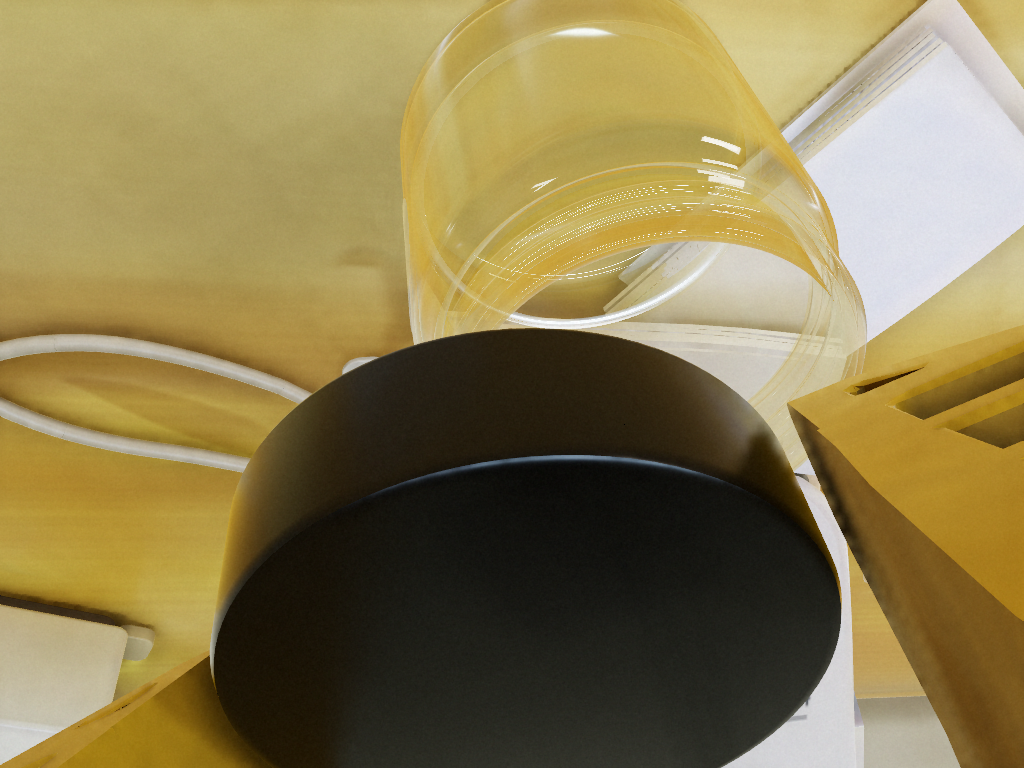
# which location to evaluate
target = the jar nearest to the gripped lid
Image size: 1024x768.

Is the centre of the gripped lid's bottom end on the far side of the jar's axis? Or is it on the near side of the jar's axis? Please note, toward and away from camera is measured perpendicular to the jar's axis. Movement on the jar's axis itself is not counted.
near side
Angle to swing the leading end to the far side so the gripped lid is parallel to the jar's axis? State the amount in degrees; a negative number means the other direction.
-3
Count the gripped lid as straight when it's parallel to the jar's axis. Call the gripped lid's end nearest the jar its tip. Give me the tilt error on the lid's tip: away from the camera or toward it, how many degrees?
Away from the camera, 3°
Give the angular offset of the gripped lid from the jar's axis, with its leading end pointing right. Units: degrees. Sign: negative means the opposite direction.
0
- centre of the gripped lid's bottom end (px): (517, 544)
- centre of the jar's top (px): (656, 404)
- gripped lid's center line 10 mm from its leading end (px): (530, 640)
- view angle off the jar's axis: 47°
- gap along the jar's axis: 17 mm
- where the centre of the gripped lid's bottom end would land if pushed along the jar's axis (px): (496, 411)
